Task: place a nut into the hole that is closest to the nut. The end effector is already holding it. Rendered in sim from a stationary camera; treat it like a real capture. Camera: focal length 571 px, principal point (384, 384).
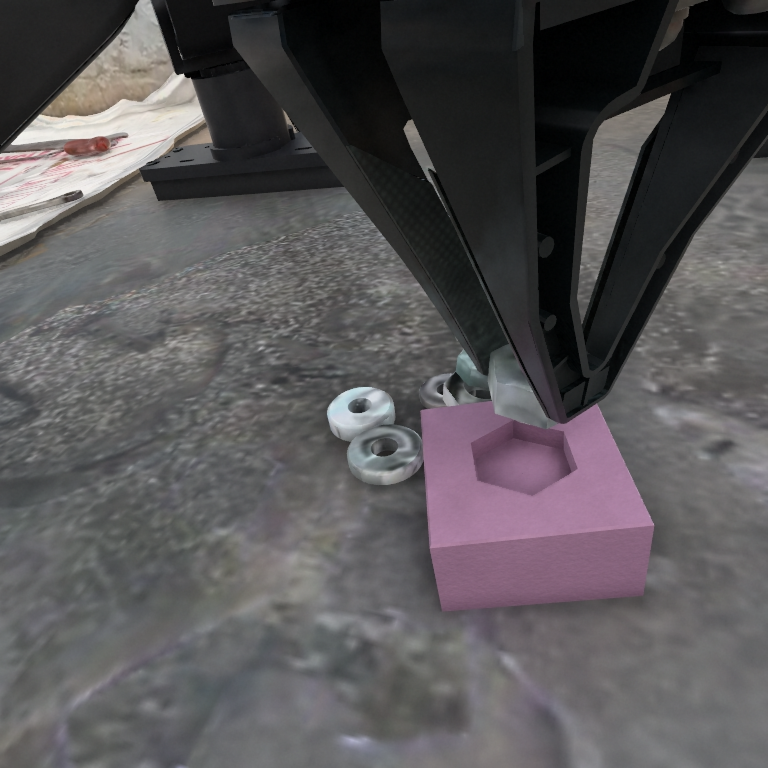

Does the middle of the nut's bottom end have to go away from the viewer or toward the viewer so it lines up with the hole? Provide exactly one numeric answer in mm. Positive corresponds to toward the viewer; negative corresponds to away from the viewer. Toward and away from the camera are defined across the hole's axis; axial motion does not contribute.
2
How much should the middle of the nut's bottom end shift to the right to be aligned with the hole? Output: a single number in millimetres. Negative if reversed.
-3
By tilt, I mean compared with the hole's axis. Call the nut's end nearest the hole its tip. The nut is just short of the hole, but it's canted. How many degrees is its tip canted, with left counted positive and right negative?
+7°
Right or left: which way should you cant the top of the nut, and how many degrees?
Left, 7 degrees
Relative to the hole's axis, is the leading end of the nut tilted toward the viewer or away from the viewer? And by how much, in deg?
Away, 1°
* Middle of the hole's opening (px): (521, 455)
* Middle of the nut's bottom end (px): (534, 397)
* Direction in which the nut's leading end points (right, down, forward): [0.06, 0.78, 0.62]
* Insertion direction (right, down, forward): [0.17, 0.80, 0.58]
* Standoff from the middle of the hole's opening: 16 mm
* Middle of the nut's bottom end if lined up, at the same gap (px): (519, 403)
